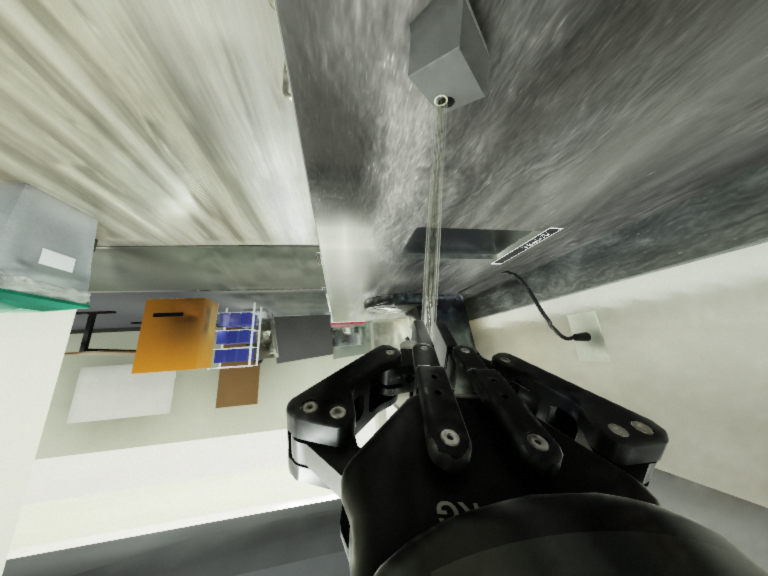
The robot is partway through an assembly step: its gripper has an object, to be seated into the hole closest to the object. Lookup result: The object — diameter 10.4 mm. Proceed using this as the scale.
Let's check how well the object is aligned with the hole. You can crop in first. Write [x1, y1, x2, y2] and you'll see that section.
[370, 60, 470, 160]
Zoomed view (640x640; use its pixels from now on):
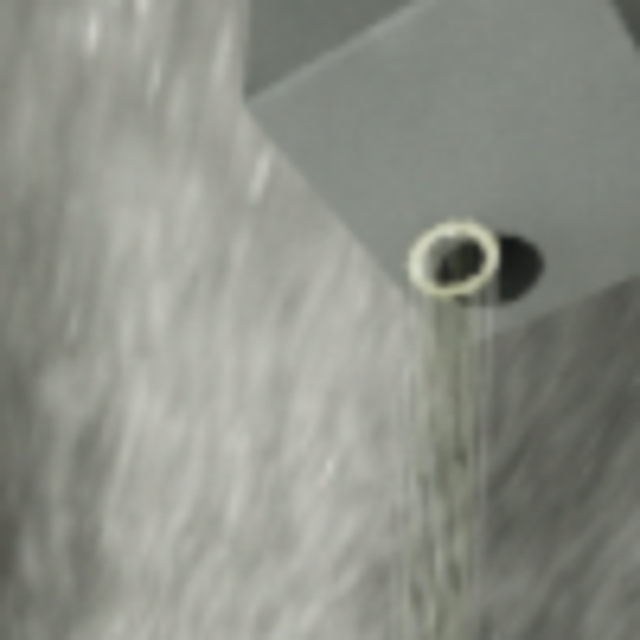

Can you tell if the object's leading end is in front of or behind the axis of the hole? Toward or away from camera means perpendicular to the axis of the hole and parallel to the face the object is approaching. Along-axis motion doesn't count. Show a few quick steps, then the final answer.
Leading end at [453, 258], hole at [489, 272]
Gap along the axis ≈ 0.8 mm
Pushed straight in, it lands at [453, 251]
Its miss has a component of 23.6 px toward the viewer
Scale that way ≈ 6.16 px/mm
Offset = 23.6 / 6.16 = 3.8 mm
Answer: In front

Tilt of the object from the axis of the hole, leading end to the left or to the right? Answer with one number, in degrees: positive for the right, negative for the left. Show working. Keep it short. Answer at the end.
Leading end at [453, 258]
30 mm back along its center line: [439, 508]
If it were straight, that would be at [432, 528]
The difference has a component of 5.4 px to the right
At about 8.82 px/mm, that's 5.4 / 8.82 = 0.6 mm
Its tail end leans asin(0.6 / 30) = 1° that way, so its leading end points to the left
Answer: -1

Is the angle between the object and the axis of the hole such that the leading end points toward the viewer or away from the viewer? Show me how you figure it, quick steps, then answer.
Leading end at [453, 258]
30 mm back along its center line: [439, 508]
If it were straight, that would be at [432, 528]
The difference has a component of 17.1 px toward the viewer
At about 4.76 px/mm, that's 17.1 / 4.76 = 3.6 mm
Its tail end leans asin(3.6 / 30) = 7° that way, so its leading end points away from the viewer
Answer: Away
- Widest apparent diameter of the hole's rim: 108 px
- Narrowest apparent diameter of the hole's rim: 72 px
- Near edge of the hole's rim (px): [493, 234]
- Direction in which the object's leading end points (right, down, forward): [0.06, -1.00, 0.05]
